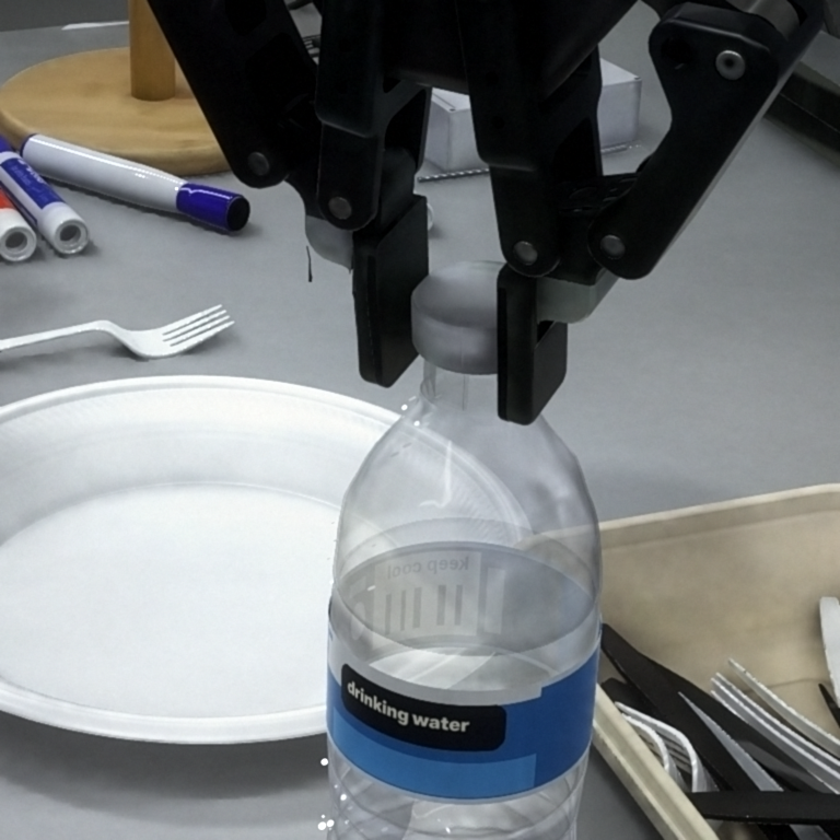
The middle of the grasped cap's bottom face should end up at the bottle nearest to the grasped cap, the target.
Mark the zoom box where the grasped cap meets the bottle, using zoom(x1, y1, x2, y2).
zoom(370, 210, 570, 410)
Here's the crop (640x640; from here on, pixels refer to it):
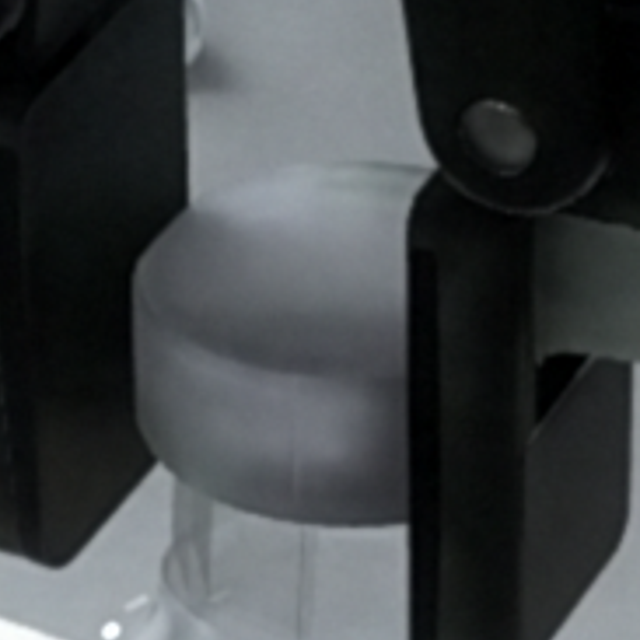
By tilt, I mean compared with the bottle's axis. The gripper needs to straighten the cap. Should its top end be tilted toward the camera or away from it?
away
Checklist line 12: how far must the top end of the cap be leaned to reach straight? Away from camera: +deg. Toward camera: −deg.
5°
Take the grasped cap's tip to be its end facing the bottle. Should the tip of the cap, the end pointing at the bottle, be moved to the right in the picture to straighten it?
No
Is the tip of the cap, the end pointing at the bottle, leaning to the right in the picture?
Yes
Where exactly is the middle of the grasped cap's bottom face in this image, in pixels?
(356, 418)
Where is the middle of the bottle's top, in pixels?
(353, 456)
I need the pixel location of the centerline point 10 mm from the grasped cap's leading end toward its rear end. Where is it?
(356, 288)
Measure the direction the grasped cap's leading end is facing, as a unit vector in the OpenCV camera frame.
[0.02, 0.84, 0.55]
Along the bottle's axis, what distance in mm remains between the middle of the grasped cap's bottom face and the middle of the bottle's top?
3.0 mm
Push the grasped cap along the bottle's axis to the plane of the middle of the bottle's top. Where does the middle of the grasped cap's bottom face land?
(354, 458)
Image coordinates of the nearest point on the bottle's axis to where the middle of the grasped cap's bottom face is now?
(355, 416)
